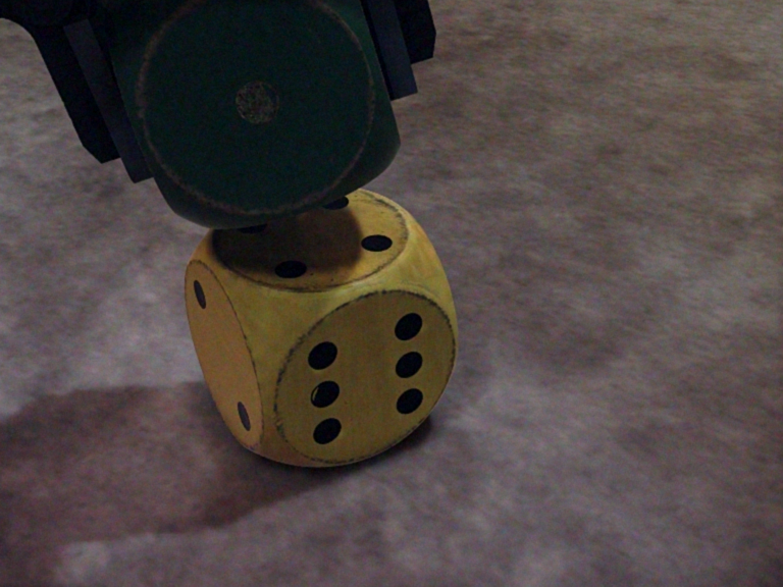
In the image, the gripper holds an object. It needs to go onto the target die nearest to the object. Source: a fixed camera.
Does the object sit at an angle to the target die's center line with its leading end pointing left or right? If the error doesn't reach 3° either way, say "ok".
Right

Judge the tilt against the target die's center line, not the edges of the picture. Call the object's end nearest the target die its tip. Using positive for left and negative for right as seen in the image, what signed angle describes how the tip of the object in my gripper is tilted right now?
-14°

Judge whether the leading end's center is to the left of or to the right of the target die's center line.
Left

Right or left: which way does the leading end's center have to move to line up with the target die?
Right

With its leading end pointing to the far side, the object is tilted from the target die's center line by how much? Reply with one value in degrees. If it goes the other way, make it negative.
-13

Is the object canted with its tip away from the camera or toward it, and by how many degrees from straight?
Tip toward the camera, 13°

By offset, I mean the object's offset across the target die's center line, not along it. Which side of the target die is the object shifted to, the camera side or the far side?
The camera side, 2.0 mm.

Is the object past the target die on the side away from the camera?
No
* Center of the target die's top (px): (313, 234)
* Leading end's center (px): (293, 184)
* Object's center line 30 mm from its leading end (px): (248, 52)
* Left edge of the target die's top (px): (206, 240)
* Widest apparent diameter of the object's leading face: 223 px
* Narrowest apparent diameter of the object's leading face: 62 px
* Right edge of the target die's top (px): (419, 227)
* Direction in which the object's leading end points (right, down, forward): [0.29, 0.88, 0.37]
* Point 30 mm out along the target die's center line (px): (305, 113)
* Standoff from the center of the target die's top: 14.2 mm
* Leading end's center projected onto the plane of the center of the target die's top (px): (297, 240)
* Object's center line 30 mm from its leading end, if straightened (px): (284, 55)
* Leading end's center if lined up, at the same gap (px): (309, 178)
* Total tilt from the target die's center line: 19°
